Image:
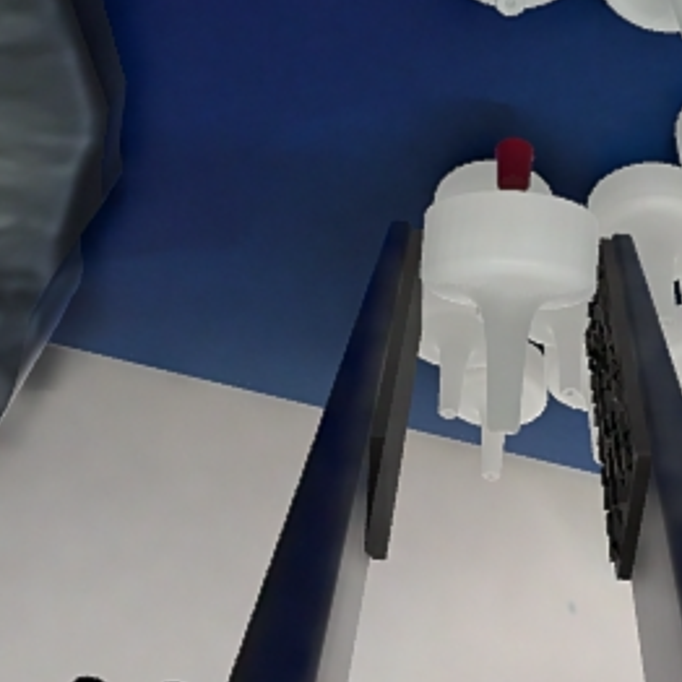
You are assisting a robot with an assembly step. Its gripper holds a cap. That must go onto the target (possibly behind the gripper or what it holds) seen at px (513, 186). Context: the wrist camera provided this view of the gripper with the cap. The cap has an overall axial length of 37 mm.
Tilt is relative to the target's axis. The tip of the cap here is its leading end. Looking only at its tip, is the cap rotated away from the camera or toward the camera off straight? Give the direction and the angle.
Toward the camera, 25.1°
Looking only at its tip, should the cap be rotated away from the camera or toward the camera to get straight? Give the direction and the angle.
Away from the camera, 25.1°
